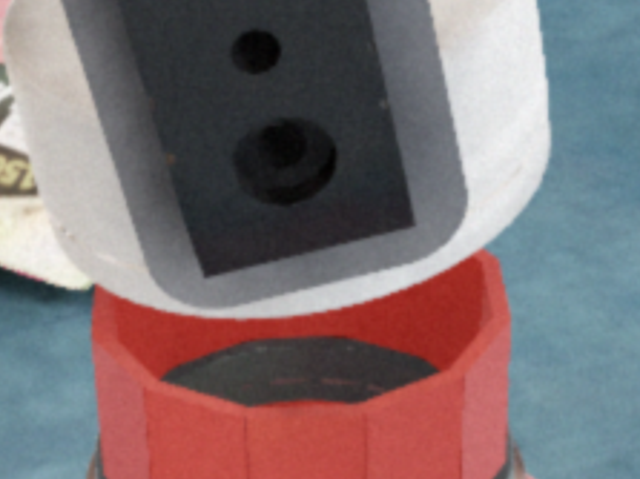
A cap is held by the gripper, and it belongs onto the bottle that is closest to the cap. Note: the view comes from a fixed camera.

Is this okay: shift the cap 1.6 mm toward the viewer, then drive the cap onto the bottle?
Not yet. Tilt the cap's top 7° to the right and 4° away from the viewer, pivoting on its lower end. Then make that move, and push it straight on.
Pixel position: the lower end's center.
[294, 167]
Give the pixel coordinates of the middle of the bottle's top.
[297, 297]
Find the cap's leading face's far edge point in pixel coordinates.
[289, 42]
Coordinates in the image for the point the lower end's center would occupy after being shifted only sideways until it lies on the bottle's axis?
[293, 177]
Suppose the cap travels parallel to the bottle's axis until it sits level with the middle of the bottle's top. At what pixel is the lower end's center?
[298, 286]
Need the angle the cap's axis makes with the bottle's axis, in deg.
8°
